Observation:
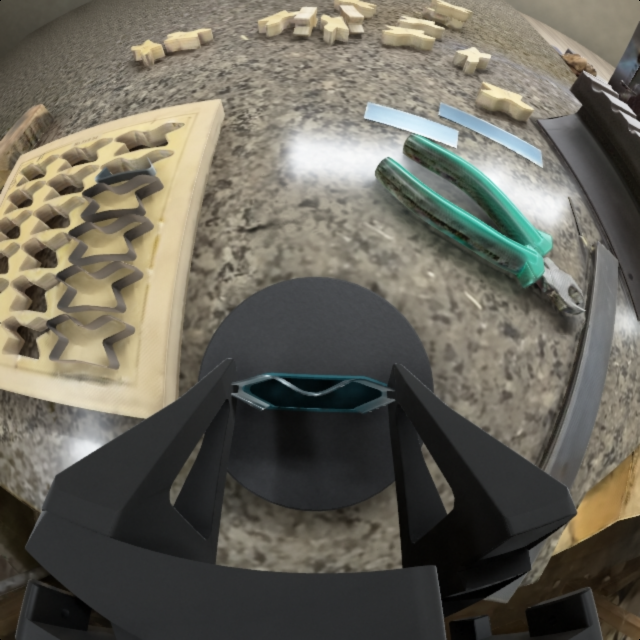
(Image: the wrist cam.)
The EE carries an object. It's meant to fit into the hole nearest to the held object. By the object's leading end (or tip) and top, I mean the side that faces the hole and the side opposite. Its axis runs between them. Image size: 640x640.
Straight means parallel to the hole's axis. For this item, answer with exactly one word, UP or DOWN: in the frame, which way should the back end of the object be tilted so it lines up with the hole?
UP
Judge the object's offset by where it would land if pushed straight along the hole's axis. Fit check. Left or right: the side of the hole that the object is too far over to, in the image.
Left
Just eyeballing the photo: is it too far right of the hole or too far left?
It's too far left.
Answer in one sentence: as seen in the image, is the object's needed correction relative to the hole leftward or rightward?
Its needed correction is rightward.
